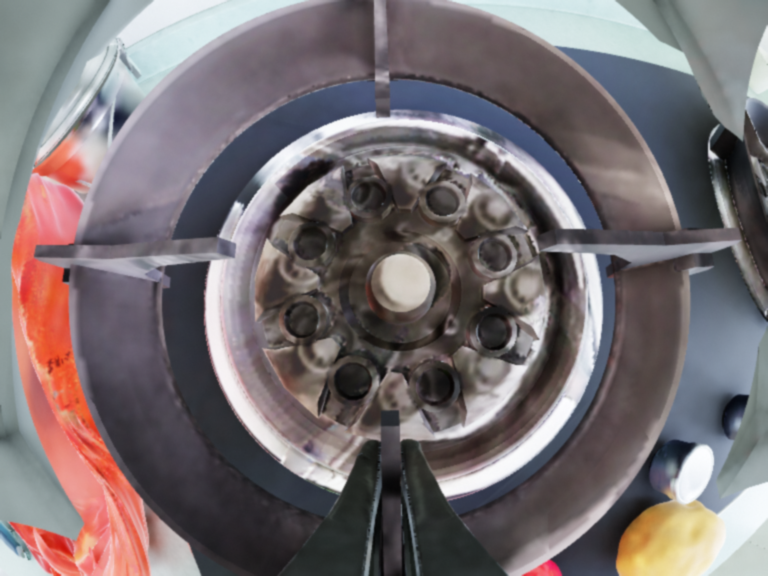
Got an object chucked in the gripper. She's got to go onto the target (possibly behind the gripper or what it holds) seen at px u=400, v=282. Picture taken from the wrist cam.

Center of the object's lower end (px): (387, 277)
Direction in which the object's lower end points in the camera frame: [0.02, 0.19, 0.98]
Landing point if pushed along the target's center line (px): (388, 282)
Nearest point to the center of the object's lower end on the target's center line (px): (401, 276)
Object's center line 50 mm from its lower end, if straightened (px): (383, 235)
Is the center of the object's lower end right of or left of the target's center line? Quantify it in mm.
Left, 5.4 mm
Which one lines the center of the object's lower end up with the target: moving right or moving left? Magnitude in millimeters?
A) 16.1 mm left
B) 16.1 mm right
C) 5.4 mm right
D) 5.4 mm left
C
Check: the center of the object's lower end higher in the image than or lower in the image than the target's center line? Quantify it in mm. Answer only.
0.0 mm
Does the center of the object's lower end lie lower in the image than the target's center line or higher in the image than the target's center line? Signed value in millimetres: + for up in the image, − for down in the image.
0.0
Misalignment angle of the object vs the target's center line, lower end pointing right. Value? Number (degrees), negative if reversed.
-1
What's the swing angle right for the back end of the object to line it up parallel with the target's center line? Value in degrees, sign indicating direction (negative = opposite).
-1
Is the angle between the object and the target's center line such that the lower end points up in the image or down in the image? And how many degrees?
0°
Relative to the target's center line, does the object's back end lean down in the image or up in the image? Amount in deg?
0°
